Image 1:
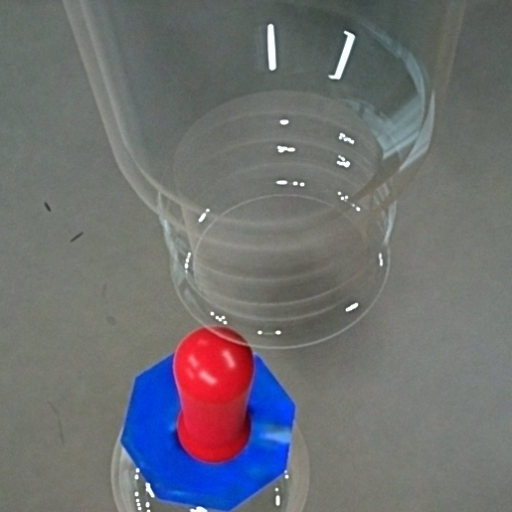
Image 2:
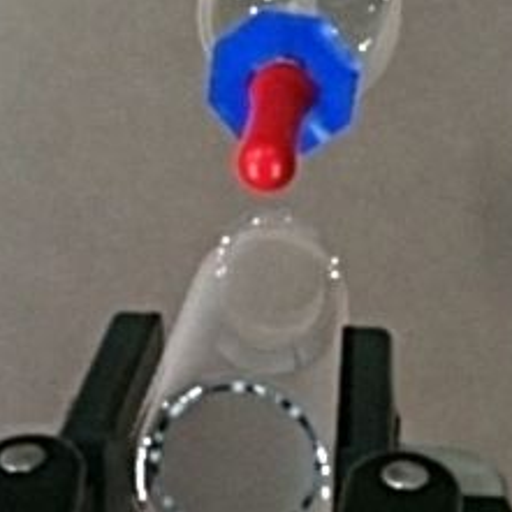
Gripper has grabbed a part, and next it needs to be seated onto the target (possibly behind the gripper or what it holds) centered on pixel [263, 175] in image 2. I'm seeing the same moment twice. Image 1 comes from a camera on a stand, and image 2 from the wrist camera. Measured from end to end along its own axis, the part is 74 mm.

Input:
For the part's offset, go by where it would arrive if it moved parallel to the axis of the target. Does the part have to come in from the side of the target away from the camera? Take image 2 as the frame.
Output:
Yes
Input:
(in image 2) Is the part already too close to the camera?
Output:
No
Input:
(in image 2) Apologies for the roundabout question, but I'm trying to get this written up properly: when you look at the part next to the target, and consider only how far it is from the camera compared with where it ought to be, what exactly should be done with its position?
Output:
Move it closer to the camera
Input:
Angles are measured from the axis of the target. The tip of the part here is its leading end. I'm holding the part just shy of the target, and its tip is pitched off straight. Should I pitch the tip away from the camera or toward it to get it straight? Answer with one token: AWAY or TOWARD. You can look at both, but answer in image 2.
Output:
TOWARD
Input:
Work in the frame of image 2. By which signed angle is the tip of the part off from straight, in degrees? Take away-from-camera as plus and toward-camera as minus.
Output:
+13°
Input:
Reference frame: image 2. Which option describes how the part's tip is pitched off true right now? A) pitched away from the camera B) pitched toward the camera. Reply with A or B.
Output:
A
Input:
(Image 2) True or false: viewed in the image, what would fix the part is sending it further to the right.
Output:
False
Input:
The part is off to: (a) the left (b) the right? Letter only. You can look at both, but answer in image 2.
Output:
b
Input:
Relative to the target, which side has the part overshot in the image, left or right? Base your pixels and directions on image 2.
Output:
Right
